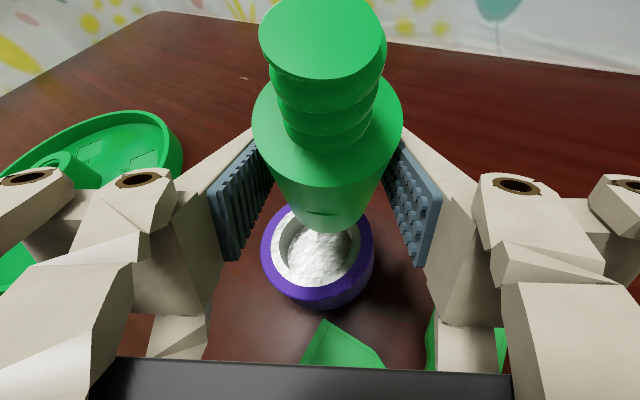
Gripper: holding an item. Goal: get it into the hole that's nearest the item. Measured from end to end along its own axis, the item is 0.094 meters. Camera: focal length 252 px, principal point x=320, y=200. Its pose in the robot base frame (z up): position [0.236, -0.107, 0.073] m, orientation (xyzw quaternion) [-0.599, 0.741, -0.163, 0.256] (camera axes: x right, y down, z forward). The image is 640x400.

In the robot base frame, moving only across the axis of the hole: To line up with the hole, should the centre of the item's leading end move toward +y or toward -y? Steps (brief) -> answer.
Move to the right ≈ -16.1 mm, along [0.15, -0.99, 0.00]
Move further from the camera ≈ -9.4 mm, along [0.99, 0.15, 0.00]
y: -16.1 × -0.99 + -9.4 × 0.15 = 14.5 mm
Final answer: +y
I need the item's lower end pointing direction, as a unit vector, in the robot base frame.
[0.30, 0.10, -0.95]
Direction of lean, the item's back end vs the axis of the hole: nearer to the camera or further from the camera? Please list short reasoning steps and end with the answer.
If it were straight, the item would be seen about 36° from end-on
It's seen about 19° from end-on
Its back end leans 36 - 19 = 17° nearer to the camera, so its lower end points further from the camera
Final answer: Nearer
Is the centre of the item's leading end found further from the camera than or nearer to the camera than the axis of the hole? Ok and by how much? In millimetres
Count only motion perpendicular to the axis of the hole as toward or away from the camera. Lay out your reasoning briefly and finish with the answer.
Lower end at x=328, y=194, hole at x=314, y=240
Gap along the axis ≈ 26.0 mm
Pushed straight in, it lands at x=334, y=217
Its miss has a component of 13.8 px further from the camera
Scale that way ≈ 1.46 px/mm
Offset = 13.8 / 1.46 = 9.5 mm
Final answer: Further, 9.5 mm
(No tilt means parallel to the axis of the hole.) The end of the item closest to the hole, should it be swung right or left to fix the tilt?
It should be swung right.
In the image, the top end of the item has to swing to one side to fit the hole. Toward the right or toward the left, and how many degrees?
Toward the left, 3°
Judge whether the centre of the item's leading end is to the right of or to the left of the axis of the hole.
Right
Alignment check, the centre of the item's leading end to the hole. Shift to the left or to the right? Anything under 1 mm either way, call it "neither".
Left
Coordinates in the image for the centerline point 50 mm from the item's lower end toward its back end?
x=327, y=146
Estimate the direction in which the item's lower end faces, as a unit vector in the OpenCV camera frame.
[0.04, 0.30, 0.95]
